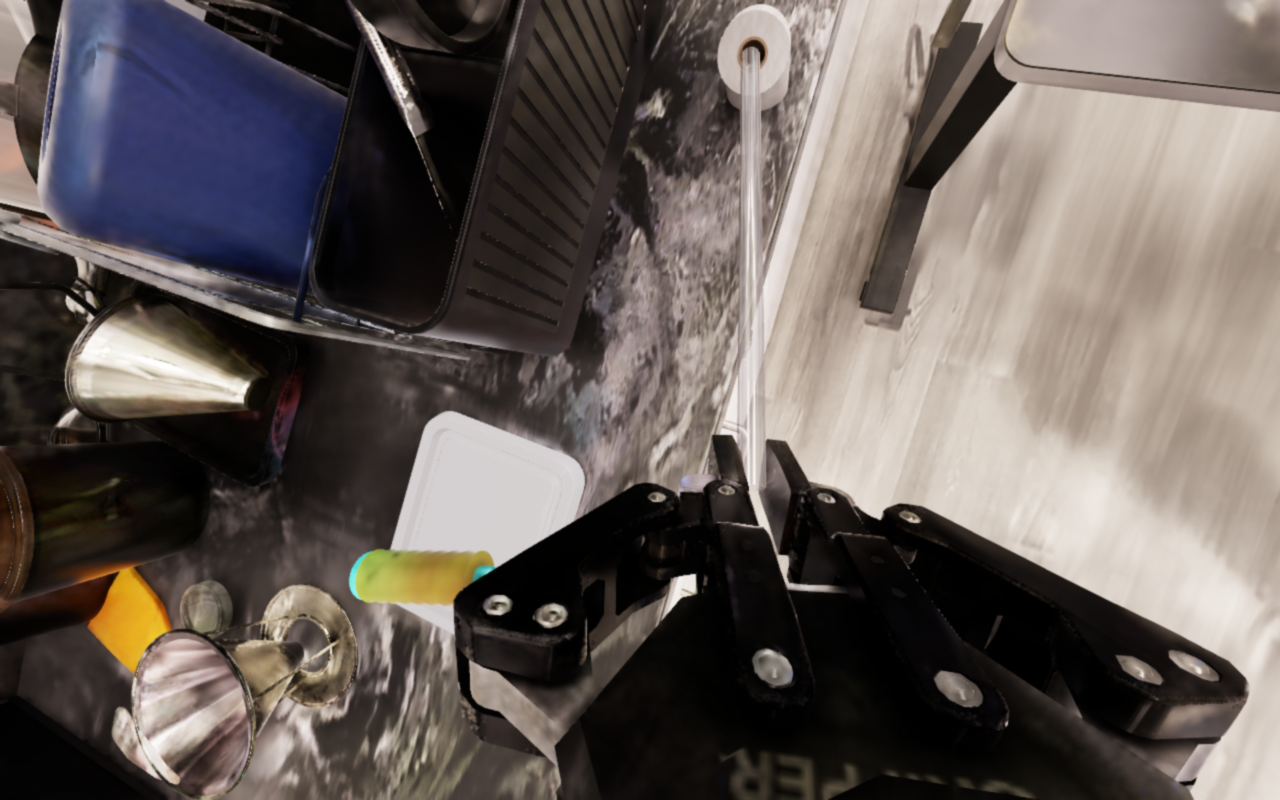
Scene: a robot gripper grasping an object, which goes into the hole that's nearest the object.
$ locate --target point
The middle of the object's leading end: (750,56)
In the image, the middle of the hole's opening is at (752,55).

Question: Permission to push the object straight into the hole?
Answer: No. Swing the object's back end 8° left and 22° up in the image, pivoting on its leading end. Then push it straight in.
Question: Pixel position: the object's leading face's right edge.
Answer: (759,56)
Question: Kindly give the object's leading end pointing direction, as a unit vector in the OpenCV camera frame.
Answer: [0.09, -0.92, 0.39]
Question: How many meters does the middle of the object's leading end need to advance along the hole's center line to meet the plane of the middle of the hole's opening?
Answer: Hard to tell from nearly end-on: about 0.0000 to 0.0180 m. A look from the side would settle it.
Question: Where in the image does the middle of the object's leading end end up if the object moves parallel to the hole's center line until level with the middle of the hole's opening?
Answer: (751,53)
